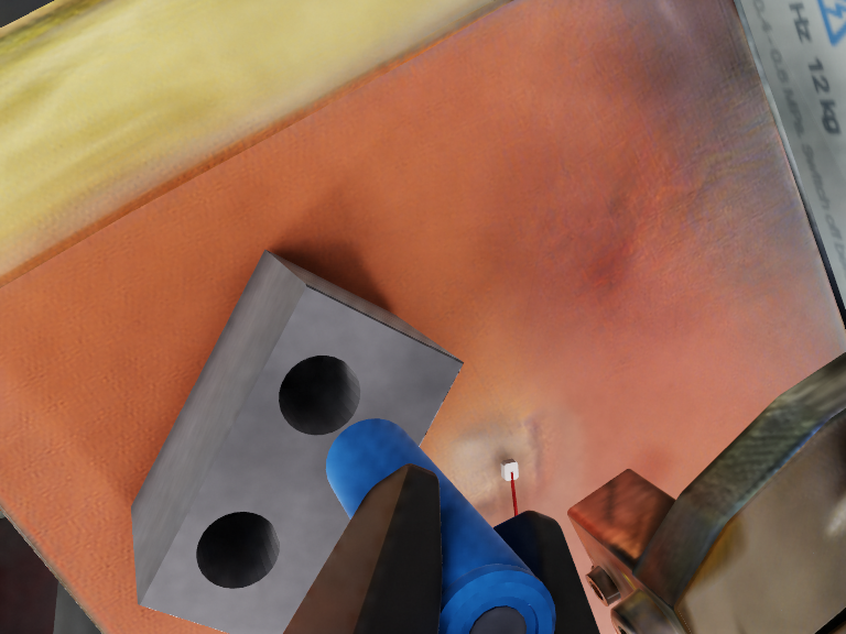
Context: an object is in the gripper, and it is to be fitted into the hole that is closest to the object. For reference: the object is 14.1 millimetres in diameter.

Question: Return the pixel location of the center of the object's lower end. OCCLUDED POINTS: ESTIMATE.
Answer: [369, 459]

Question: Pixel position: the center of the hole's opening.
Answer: [320, 395]

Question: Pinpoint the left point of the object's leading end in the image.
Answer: [324, 465]

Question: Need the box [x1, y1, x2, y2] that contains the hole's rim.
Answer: [278, 355, 360, 435]

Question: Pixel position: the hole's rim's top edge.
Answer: [319, 355]

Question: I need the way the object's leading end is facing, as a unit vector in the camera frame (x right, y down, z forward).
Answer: [-0.33, -0.23, 0.92]

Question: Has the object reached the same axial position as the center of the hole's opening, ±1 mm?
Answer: No

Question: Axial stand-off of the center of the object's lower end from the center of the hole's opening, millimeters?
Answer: 26 mm

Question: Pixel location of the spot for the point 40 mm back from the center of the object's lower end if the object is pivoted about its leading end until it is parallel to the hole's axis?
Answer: [463, 583]

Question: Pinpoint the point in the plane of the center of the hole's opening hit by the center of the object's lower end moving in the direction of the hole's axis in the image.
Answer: [330, 409]

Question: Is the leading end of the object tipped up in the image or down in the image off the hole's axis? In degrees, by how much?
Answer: Up, 1 degree

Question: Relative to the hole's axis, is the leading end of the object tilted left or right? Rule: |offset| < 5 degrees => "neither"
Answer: neither

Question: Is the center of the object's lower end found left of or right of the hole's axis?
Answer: Right

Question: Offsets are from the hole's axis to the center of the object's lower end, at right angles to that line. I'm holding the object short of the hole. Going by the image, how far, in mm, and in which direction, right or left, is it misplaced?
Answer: 2 mm, right

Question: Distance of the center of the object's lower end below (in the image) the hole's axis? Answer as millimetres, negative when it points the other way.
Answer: 3

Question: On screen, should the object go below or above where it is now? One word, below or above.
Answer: above
